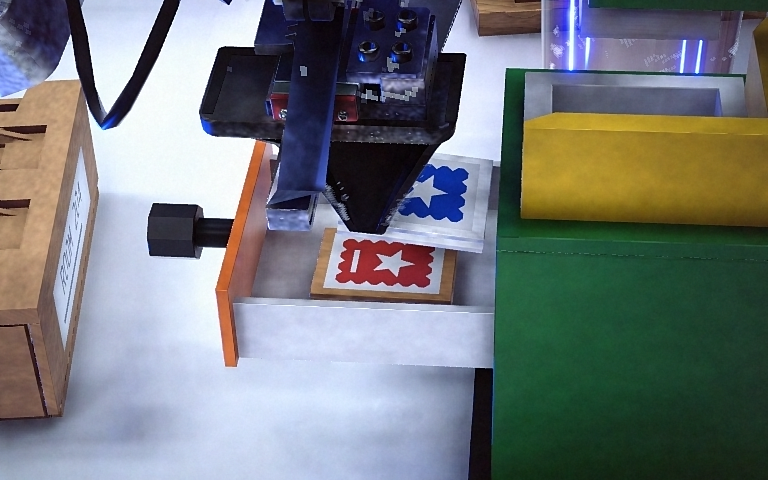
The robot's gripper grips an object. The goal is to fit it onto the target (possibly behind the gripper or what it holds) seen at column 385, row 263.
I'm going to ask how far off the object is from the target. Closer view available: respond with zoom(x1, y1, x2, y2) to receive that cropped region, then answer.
zoom(290, 70, 670, 450)
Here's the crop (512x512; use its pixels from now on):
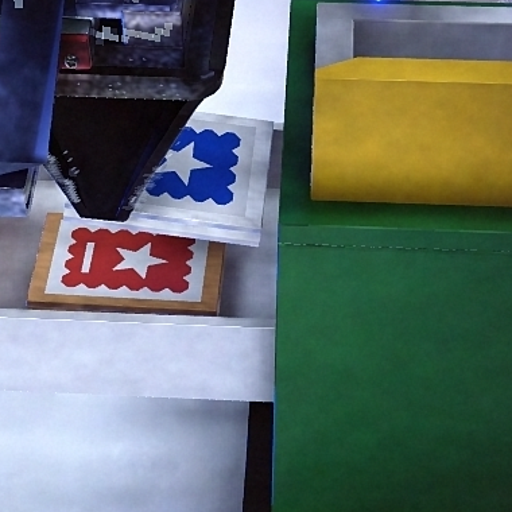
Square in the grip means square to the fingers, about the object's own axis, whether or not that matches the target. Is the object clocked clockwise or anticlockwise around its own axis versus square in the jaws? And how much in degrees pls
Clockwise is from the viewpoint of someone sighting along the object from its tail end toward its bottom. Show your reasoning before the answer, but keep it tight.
Across its bottom, its midline runs from (73, 167) to (265, 192)
Square in the fingers, that would run from (73, 167) to (265, 191)
So it's rolled about 1° clockwise
Answer: clockwise, 1°
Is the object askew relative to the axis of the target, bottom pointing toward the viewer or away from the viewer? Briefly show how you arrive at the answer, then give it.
If it were straight, the object would be seen about 53° from end-on
It's seen about 42° from end-on
Its tail end leans 53 - 42 = 11° toward the viewer, so its bottom points away from the viewer
Answer: away
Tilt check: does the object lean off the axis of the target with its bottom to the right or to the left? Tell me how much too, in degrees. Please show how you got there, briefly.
Bottom at (169, 179)
10 mm back along its center line: (172, 148)
If it were straight, that would be at (168, 142)
The difference has a component of 3.6 px to the right
At about 4.74 px/mm, that's 3.6 / 4.74 = 0.8 mm
Its tail end leans asin(0.8 / 10) = 5° that way, so its bottom points to the left
Answer: left, 5°
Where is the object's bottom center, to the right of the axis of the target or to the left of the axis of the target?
right
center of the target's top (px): (128, 260)
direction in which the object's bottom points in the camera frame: [-0.05, 0.65, 0.76]
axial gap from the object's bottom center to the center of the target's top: 22.1 mm
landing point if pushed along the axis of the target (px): (170, 259)
